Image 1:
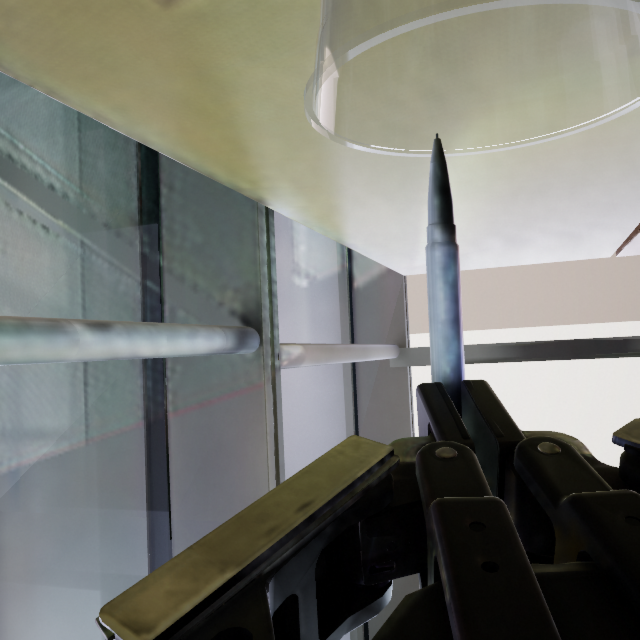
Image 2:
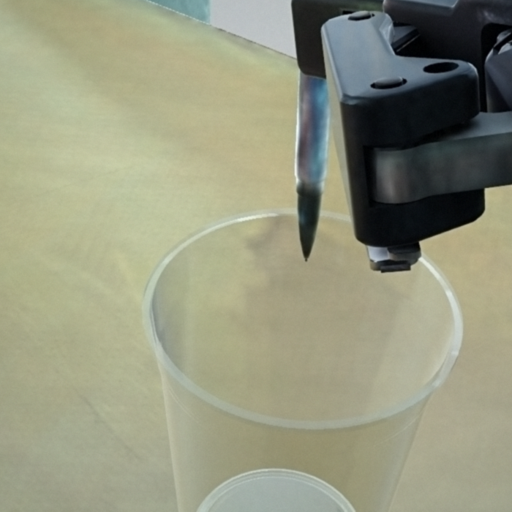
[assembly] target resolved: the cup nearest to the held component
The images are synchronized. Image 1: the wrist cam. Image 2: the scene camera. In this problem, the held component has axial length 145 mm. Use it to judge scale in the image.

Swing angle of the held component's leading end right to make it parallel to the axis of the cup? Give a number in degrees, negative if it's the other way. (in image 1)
-1

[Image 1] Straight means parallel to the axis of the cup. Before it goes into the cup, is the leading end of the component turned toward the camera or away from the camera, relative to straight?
toward

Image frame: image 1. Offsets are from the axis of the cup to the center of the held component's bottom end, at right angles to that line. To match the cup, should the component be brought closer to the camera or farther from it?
Closer

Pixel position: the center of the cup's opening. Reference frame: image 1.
x=484, y=99

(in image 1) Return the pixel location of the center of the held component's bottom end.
x=436, y=133

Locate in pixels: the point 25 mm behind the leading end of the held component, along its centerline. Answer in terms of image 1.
x=440, y=226

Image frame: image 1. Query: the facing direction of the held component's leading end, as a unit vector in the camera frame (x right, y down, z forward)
[-0.04, -1.00, -0.01]

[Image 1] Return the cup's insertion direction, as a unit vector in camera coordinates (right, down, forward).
[-0.05, -1.00, 0.05]

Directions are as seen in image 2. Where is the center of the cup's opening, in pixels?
x=303, y=306

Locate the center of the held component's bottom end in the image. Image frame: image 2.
x=306, y=260

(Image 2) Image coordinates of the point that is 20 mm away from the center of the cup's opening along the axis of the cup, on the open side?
x=308, y=253

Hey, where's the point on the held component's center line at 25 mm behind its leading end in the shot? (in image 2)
x=310, y=190

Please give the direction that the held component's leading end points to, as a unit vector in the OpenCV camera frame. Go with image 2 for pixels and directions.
[-0.03, 0.79, 0.61]

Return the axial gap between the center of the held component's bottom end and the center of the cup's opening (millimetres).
4.2

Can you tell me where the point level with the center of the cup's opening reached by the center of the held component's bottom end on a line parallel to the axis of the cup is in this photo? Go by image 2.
x=305, y=271

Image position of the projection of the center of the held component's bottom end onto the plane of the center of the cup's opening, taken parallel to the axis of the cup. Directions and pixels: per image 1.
x=435, y=118

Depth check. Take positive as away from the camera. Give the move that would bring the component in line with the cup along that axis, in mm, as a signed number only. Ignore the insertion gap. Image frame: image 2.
-15.3
